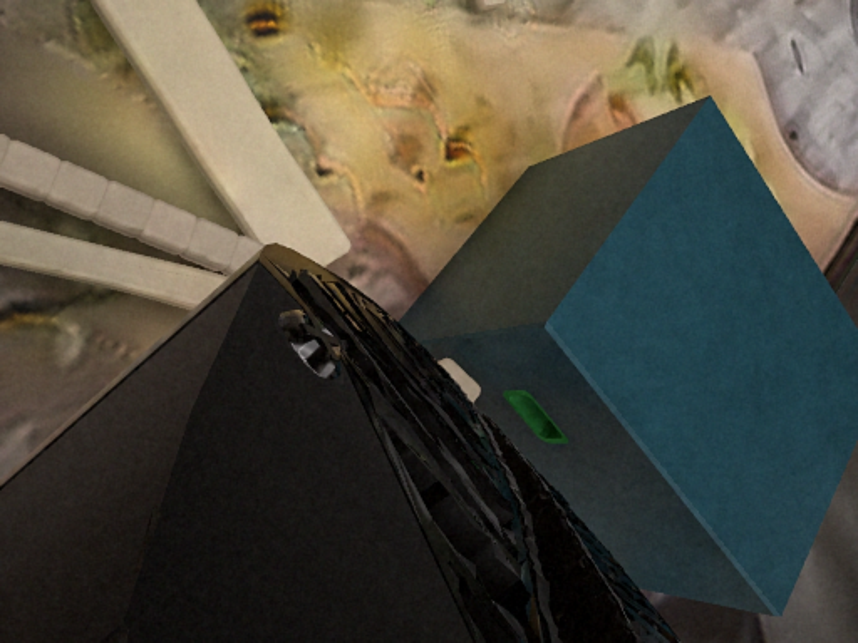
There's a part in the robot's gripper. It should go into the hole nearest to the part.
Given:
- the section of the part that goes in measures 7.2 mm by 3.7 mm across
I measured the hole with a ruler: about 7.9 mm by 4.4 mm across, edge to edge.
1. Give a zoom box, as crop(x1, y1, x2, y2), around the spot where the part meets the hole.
crop(240, 200, 560, 520)
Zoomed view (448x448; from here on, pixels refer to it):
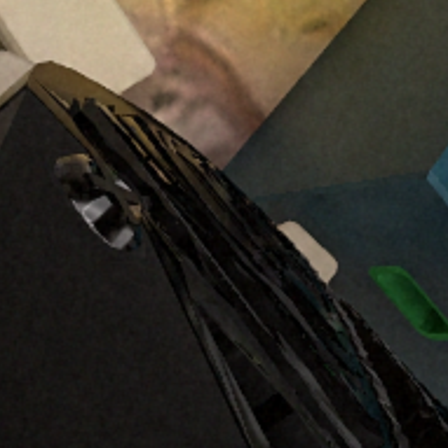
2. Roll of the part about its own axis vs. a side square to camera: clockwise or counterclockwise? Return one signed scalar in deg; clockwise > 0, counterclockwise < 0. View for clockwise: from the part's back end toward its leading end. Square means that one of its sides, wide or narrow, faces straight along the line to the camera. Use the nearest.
14
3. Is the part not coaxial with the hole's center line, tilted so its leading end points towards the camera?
yes
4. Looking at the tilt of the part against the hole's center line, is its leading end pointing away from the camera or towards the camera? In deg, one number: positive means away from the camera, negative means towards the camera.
-3
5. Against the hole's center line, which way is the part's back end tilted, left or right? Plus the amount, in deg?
left, 1 degree
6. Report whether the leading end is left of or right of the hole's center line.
left
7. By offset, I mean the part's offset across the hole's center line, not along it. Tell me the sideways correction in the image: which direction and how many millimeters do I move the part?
Right, 11 mm
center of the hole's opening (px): (413, 303)
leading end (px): (310, 243)
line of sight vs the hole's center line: 63 degrees
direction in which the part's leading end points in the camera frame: [0.59, -0.70, 0.41]
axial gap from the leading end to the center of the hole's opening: 1 mm
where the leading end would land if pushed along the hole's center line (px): (317, 233)
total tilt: 4 degrees
